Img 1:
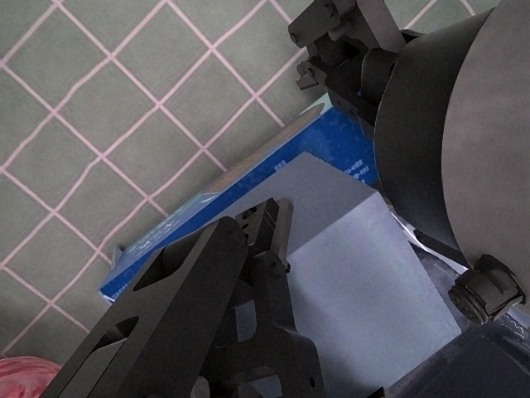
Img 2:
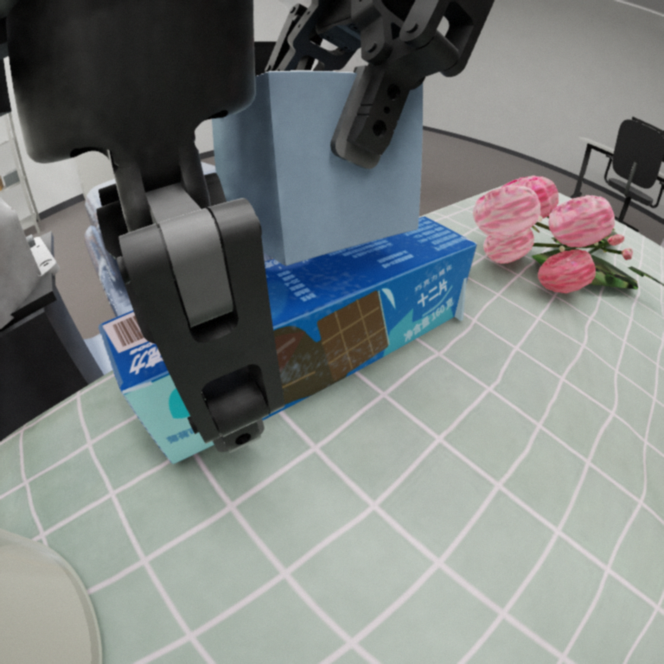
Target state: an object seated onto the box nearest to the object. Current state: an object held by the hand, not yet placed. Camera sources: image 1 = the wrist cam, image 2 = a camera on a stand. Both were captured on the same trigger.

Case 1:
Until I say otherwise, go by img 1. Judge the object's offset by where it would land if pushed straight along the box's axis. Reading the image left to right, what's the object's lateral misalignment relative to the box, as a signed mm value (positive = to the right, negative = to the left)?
+1.7 mm
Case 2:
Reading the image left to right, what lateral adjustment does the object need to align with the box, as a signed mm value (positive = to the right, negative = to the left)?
-1.7 mm
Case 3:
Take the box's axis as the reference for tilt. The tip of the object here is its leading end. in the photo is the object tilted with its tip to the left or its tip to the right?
left
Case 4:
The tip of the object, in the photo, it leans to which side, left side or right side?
left
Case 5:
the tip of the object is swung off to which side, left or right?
left
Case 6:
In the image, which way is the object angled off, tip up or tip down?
Tip up
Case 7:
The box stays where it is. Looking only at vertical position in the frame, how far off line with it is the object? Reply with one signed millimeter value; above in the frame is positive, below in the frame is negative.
-18.6 mm
